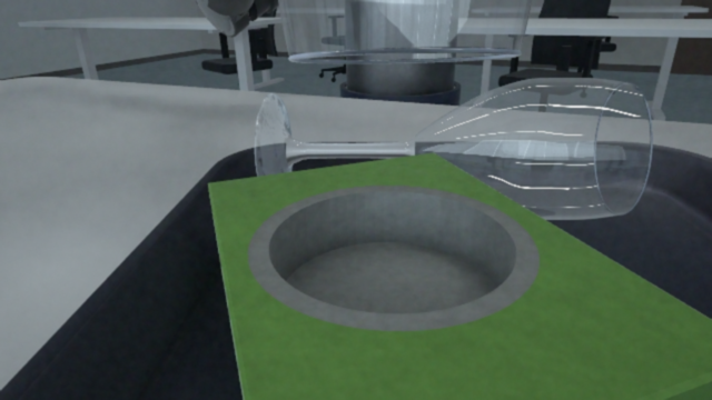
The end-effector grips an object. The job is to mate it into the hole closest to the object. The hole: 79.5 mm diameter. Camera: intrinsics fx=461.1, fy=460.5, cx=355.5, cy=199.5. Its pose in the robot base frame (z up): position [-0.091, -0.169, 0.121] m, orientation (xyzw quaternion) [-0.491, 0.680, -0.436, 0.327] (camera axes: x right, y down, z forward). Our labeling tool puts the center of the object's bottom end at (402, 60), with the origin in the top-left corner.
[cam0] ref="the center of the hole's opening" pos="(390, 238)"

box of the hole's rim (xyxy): [268, 191, 516, 313]
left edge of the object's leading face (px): (291, 62)
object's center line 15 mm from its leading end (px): (402, 9)
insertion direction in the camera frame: [0.02, 0.91, 0.41]
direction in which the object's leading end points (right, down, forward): [0.01, 0.97, 0.26]
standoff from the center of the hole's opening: 54.7 mm
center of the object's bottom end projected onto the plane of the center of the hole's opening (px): (398, 215)
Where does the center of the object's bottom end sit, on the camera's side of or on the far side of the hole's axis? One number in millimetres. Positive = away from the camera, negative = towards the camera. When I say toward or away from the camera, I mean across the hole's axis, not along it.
+17.5
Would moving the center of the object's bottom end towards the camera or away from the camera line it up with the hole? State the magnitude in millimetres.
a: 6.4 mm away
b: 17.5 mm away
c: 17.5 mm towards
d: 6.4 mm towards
c
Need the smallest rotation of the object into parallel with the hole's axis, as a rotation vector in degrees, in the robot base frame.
[-3, -9, 0]
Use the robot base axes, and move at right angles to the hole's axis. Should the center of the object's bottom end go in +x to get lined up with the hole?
no
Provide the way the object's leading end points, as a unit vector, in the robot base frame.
[-0.15, 0.05, -0.99]
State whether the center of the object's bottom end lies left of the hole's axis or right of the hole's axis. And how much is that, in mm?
right, 2.6 mm
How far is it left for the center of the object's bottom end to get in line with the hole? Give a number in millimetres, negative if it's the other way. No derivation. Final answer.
+2.6
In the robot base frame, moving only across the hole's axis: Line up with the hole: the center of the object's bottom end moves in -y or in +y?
+y
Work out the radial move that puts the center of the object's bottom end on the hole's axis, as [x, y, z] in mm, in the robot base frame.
[-15.2, 9.1, 0.0]
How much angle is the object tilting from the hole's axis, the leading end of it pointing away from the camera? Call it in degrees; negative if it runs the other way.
-9.2
